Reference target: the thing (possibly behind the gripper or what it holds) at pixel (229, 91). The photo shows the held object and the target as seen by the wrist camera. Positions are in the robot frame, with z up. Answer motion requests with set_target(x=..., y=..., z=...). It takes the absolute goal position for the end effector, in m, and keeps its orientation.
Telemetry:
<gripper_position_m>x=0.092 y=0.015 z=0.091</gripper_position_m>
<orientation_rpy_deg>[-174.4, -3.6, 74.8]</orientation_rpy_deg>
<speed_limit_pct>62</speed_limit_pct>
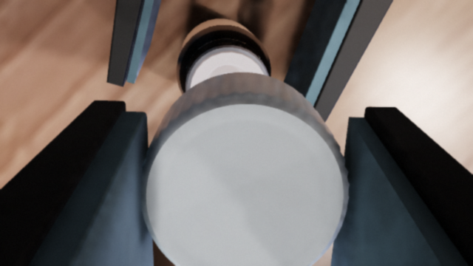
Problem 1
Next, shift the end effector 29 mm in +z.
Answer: set_target(x=0.092, y=0.015, z=0.120)
